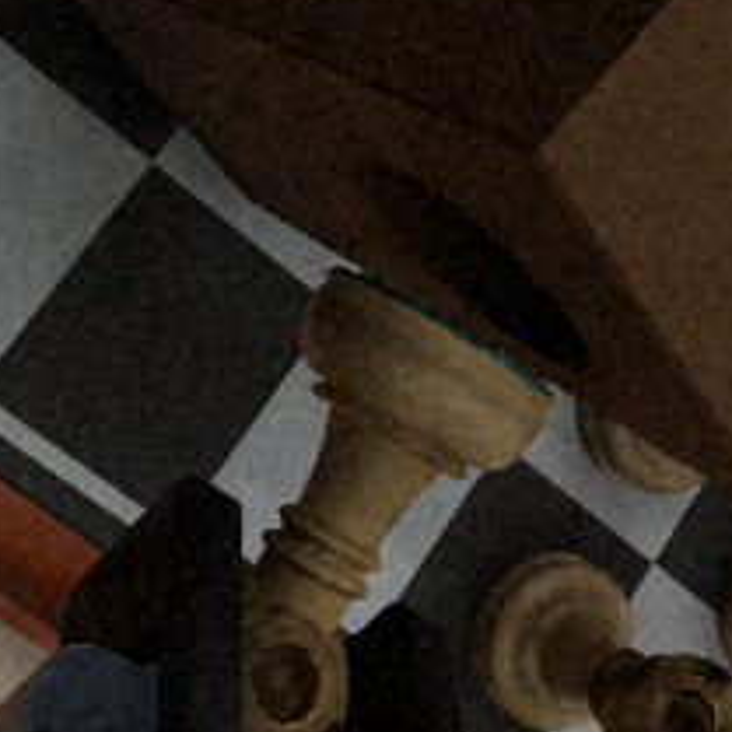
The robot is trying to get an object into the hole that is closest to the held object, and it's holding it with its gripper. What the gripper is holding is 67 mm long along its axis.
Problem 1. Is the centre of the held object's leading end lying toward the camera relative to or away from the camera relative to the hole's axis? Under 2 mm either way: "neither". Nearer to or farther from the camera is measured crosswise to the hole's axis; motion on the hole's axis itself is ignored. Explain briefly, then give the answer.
Leading end at (442, 329), hole at (468, 265)
Gap along the axis ≈ 6.6 mm
Pushed straight in, it lands at (480, 285)
Its miss has a component of 6.7 px away from the camera
Scale that way ≈ 1.96 px/mm
Offset = 6.7 / 1.96 = 3.4 mm
=> away
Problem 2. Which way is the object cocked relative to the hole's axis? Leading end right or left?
left
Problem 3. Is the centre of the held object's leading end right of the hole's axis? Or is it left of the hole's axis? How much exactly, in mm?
right, 2.4 mm
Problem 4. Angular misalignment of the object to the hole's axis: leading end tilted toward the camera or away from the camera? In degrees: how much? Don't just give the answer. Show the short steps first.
If it were straight, the object would be seen about 80° from end-on
It's seen about 84° from end-on
Its back end leans 84 - 80 = 4° away from the camera, so its leading end points toward the camera
=> toward, 4 degrees
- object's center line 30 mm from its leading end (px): (303, 582)
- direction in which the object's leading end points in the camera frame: [0.50, -0.83, 0.25]
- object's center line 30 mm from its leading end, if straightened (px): (255, 546)
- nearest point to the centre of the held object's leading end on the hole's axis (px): (429, 310)
